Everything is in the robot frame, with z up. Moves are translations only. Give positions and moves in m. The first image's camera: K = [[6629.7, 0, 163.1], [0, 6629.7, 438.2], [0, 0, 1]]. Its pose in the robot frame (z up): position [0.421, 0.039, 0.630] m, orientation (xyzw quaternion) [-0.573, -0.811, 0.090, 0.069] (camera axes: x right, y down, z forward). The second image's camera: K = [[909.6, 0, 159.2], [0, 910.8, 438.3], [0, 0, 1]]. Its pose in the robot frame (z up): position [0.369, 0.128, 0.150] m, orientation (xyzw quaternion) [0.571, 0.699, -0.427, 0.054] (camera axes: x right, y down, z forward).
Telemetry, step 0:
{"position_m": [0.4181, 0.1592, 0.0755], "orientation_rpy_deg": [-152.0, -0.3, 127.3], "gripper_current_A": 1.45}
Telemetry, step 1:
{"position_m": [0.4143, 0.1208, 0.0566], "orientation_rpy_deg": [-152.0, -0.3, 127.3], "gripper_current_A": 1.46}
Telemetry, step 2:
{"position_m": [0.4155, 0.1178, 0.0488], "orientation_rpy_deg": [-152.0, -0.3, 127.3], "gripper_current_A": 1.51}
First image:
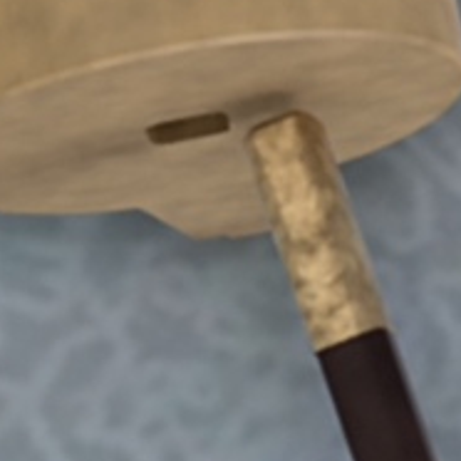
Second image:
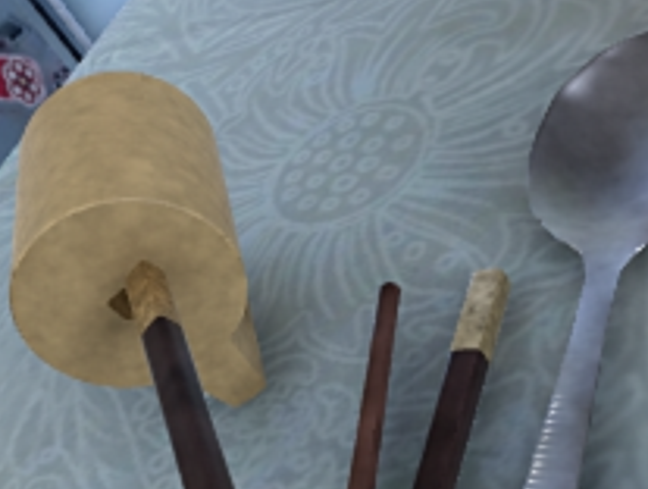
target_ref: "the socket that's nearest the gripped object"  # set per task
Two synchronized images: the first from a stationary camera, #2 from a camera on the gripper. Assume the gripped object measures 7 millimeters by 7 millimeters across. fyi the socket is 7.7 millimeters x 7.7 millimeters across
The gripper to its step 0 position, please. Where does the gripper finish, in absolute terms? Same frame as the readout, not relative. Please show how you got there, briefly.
Now at [0.4155, 0.1178, 0.0488]
Move by [0.0026, 0.0414, 0.0267]
x: 0.4155 + 0.0026 = 0.4181
y: 0.1178 + 0.0414 = 0.1592
z: 0.0488 + 0.0267 = 0.0755
Final answer: [0.4181, 0.1592, 0.0755]
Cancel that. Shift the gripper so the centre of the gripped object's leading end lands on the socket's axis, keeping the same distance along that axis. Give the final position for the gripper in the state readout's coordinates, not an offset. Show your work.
Now at [0.4155, 0.1178, 0.0488]
Move by [0.0038, -0.0068, -0.0057]
x: 0.4155 + 0.0038 = 0.4193
y: 0.1178 - 0.0068 = 0.1110
z: 0.0488 - 0.0057 = 0.0431
Final answer: [0.4193, 0.1110, 0.0431]
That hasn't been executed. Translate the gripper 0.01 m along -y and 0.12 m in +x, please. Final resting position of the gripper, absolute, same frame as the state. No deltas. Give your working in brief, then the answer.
Now at [0.4155, 0.1178, 0.0488]
Move by [0.1200, -0.0100, 0.0000]
x: 0.4155 + 0.1200 = 0.5355
y: 0.1178 - 0.0100 = 0.1078
z: 0.0488 + 0.0000 = 0.0488
Final answer: [0.5355, 0.1078, 0.0488]
